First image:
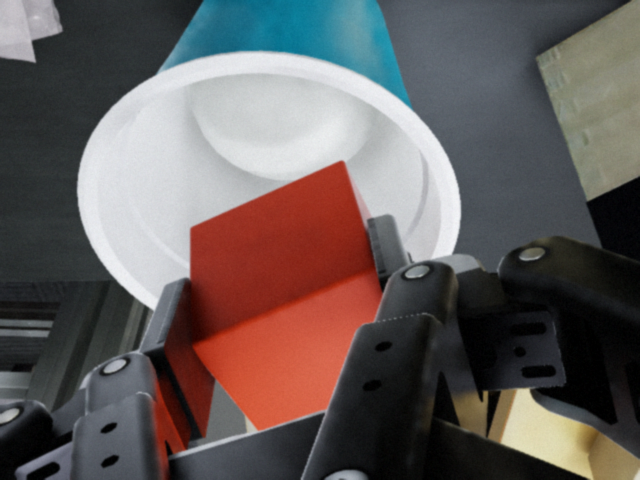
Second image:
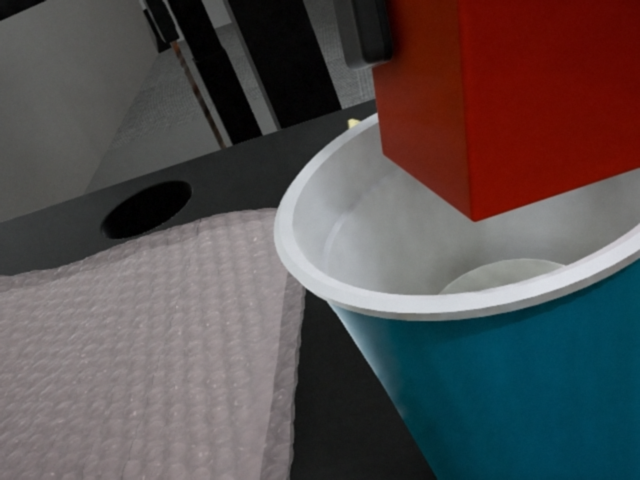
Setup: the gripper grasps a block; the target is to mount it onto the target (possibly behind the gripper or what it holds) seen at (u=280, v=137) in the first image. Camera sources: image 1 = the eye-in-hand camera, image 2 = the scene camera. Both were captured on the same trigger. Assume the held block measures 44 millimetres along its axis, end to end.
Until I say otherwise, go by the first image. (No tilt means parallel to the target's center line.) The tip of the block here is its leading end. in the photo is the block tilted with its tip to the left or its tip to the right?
left

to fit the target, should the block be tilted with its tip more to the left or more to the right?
right

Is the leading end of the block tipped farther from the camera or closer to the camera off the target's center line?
farther

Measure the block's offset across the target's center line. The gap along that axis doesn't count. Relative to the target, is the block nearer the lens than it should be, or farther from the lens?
Farther

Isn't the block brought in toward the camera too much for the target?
No

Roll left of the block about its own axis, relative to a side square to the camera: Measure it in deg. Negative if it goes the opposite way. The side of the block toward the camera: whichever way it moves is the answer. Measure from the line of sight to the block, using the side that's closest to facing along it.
+16

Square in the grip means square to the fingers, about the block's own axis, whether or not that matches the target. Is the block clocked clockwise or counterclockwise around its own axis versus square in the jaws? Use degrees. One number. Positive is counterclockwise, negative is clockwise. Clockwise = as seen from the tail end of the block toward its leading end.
+7
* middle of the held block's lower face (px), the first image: (299, 251)
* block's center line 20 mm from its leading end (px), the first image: (308, 300)
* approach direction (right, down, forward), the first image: [0.03, -0.67, 0.74]
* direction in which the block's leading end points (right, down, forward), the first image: [-0.13, -0.60, 0.79]
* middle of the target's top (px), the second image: (502, 287)
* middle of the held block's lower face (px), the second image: (508, 159)
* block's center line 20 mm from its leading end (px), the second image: (505, 73)
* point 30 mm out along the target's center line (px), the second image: (479, 197)
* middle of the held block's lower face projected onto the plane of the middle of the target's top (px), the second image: (538, 298)
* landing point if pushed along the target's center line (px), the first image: (307, 158)

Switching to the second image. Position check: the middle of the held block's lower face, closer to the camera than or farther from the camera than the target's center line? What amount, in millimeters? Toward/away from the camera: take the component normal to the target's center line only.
7 mm closer

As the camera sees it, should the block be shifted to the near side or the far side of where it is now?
the far side
